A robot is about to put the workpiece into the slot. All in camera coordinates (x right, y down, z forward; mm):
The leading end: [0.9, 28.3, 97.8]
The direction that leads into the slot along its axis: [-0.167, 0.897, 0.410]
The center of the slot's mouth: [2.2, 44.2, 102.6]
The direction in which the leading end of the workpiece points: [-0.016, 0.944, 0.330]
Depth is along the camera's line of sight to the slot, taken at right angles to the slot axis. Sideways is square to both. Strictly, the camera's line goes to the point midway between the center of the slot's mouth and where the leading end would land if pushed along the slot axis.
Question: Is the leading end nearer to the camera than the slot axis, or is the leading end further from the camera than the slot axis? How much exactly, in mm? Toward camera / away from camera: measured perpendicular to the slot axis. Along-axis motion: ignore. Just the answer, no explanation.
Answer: 1.4 mm further
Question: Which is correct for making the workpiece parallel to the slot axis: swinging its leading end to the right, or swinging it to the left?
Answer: Left
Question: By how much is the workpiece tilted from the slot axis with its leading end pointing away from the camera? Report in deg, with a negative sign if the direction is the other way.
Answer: -4
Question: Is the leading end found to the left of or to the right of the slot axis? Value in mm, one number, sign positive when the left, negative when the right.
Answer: +4.4
